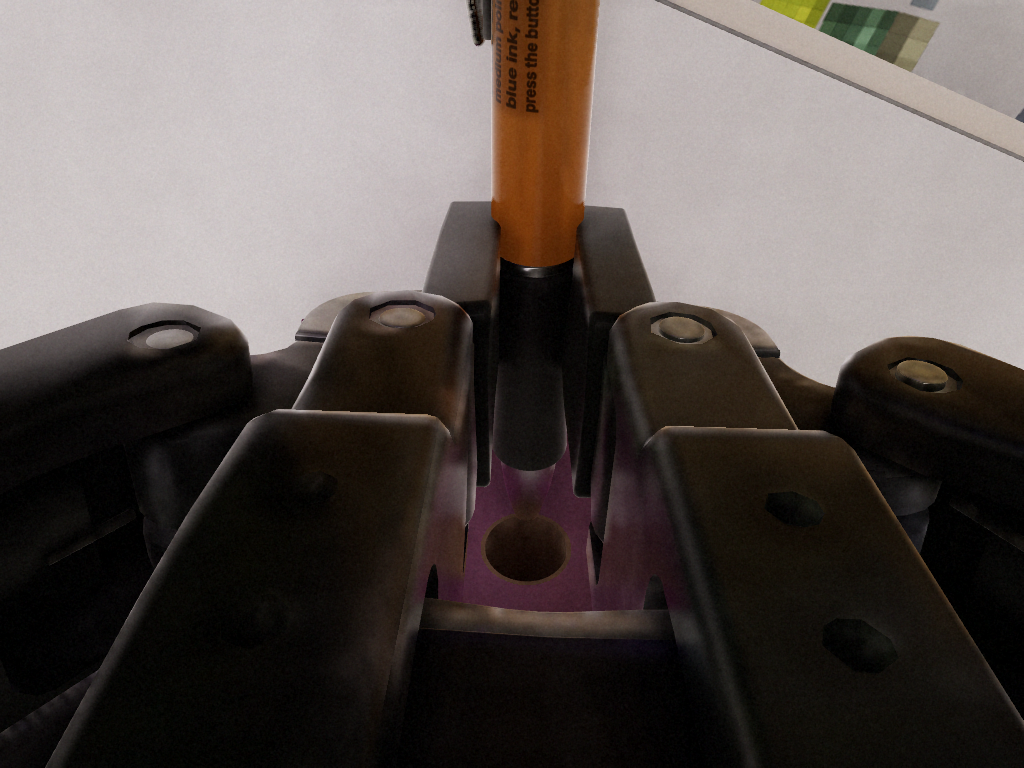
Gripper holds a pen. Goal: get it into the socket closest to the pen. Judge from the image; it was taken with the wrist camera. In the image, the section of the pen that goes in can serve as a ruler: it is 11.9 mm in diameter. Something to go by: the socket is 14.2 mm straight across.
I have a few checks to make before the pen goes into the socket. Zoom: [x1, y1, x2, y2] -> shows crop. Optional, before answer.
[330, 270, 720, 660]
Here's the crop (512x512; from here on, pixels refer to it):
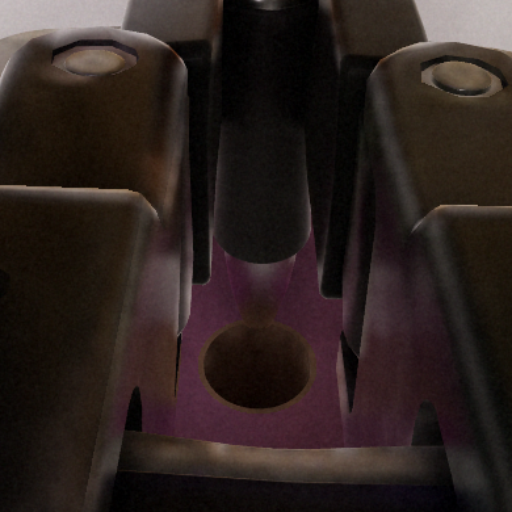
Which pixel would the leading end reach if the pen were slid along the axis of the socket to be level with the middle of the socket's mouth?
[257, 341]
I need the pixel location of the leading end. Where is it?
[257, 320]
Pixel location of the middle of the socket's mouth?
[257, 364]
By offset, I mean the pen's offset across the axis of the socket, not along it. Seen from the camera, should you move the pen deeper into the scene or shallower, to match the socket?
Shallower
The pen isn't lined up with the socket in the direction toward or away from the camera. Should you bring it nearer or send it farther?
Nearer
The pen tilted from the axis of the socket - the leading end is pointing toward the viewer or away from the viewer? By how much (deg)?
0°
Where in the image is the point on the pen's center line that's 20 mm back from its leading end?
[261, 211]
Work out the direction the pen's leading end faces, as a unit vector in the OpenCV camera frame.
[-0.01, 0.76, 0.65]
